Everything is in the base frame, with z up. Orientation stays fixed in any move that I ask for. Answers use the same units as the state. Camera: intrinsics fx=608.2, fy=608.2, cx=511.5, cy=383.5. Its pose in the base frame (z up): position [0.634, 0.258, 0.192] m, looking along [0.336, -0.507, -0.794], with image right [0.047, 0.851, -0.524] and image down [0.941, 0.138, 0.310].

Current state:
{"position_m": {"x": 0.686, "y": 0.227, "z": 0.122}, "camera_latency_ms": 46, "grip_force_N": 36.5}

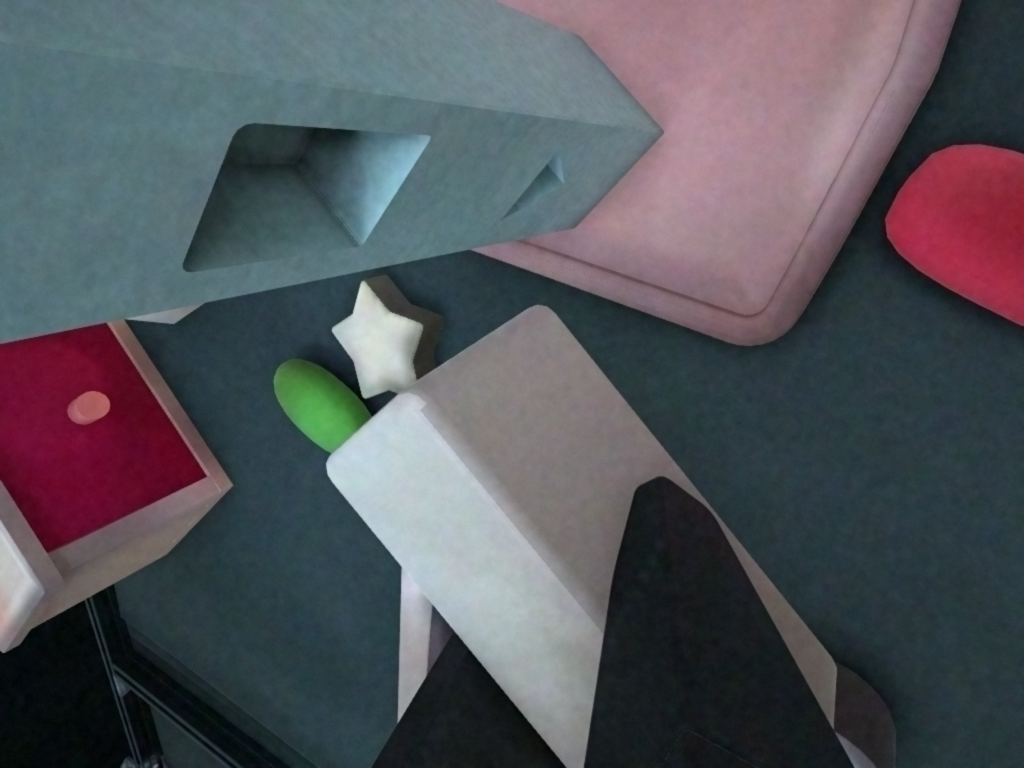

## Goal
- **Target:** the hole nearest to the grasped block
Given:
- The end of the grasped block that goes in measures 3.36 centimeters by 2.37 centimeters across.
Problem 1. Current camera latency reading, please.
46 ms
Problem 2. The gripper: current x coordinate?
0.686
